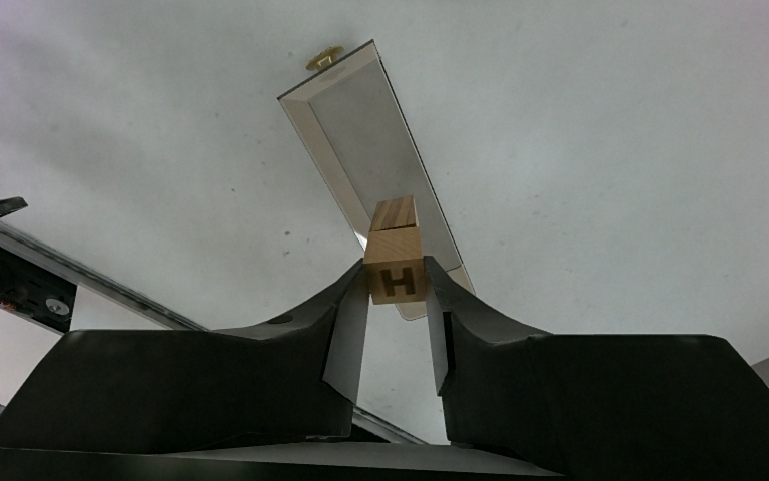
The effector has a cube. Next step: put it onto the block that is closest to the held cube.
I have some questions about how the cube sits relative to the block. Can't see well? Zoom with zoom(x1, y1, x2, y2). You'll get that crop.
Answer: zoom(330, 180, 450, 300)
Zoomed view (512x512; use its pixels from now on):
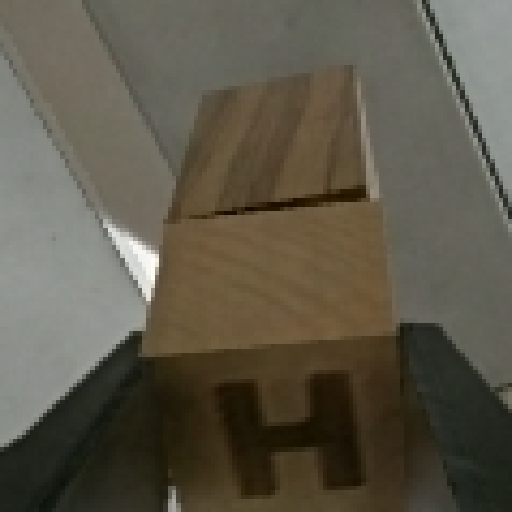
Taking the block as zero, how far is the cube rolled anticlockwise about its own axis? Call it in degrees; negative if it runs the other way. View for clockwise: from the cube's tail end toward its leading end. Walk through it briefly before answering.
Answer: Across its leading end, its midline runs from (184, 308) to (392, 287)
Matched to the block, that would run from (185, 313) to (391, 281)
So it's rolled about 4° clockwise
=> -4
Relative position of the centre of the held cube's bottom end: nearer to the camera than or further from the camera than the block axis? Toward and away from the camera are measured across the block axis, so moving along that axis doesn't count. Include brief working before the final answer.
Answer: Leading end at (286, 297), block at (285, 293)
Gap along the axis ≈ 4.2 mm
Pushed straight on, it lands at (287, 284)
Its miss has a component of 9.9 px nearer to the camera
Scale that way ≈ 6.12 px/mm
Offset = 9.9 / 6.12 = 1.6 mm
=> Nearer
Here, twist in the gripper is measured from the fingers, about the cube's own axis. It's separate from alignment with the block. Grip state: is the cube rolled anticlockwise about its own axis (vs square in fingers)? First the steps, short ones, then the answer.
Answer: Across its leading end, its midline runs from (184, 308) to (392, 287)
Square in the fingers, that would run from (182, 299) to (392, 295)
So it's rolled about 6° anticlockwise
=> Yes
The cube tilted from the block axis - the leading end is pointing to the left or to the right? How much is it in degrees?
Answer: Left, 1°
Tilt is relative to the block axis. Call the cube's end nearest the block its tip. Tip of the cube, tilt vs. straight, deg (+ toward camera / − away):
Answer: 7°
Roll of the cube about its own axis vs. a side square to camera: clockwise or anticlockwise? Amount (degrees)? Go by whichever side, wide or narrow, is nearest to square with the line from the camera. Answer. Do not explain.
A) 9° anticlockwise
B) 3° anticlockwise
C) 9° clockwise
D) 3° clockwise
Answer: A
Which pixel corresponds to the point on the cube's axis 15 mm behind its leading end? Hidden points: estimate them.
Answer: (285, 365)
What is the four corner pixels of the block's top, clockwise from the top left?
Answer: (162, 220), (368, 183), (402, 363), (210, 393)
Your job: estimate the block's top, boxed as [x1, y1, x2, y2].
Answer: [162, 183, 402, 393]
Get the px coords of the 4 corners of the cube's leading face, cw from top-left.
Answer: (164, 220), (382, 196), (400, 369), (202, 387)
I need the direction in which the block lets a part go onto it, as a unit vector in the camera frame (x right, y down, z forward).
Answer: [0.07, -0.44, 0.89]
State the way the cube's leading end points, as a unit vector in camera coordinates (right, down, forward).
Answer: [0.06, -0.55, 0.83]
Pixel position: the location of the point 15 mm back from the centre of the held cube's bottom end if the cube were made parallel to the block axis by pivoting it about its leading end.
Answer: (284, 352)
